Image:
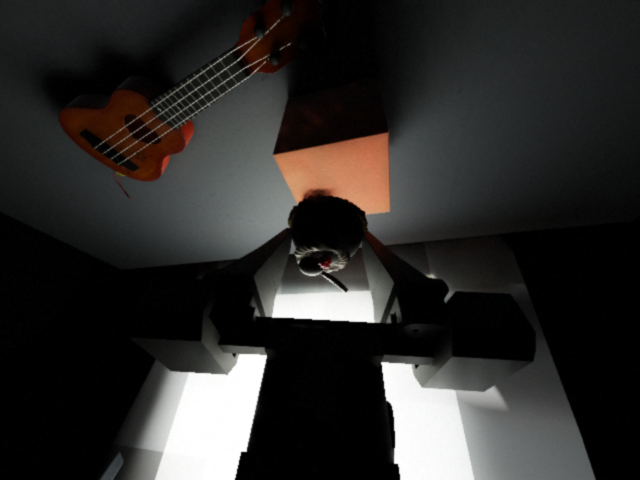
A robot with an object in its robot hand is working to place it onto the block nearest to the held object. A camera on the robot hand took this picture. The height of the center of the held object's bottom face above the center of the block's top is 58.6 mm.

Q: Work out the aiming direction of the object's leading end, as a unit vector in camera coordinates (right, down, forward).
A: [0.08, -0.83, 0.56]
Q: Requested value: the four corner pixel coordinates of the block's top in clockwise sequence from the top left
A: (271, 154), (389, 131), (390, 212), (305, 222)
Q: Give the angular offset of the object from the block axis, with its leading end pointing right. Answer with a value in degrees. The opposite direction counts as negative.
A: +1
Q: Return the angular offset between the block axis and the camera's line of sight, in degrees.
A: 44
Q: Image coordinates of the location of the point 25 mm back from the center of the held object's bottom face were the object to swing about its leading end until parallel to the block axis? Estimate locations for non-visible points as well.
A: (326, 248)
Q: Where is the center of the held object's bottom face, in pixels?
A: (328, 222)
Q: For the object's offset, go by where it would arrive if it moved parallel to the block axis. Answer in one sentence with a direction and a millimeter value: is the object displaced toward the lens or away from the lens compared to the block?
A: It is displaced 15.4 mm toward the lens.
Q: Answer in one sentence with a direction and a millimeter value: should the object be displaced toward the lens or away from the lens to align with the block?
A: It should be displaced 15.4 mm away from the lens.
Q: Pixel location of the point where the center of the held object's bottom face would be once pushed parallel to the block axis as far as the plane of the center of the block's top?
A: (330, 174)
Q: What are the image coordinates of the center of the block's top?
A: (338, 186)
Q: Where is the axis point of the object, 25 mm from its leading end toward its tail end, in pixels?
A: (326, 248)
